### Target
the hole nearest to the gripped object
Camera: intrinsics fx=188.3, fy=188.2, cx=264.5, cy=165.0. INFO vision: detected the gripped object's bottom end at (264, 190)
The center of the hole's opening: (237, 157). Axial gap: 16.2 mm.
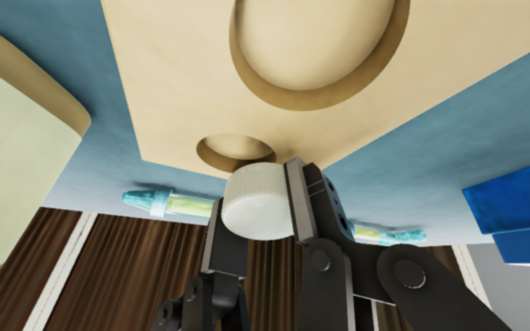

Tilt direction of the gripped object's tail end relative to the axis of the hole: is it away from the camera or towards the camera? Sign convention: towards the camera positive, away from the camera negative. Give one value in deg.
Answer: 19

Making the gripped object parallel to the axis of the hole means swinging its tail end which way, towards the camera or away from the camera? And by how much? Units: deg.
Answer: 19° away

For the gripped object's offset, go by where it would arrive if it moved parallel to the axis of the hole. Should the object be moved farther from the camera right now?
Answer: No

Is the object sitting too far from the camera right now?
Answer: Yes

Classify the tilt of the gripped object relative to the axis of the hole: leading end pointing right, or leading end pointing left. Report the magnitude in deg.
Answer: 1° left
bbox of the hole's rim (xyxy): [196, 133, 276, 174]
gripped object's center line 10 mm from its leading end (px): (264, 206)
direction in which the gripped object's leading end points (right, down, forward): [0.00, -0.69, 0.73]
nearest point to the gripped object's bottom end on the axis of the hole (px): (233, 184)
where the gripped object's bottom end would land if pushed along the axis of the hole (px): (266, 163)
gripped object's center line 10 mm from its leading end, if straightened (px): (263, 208)
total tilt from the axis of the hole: 19°
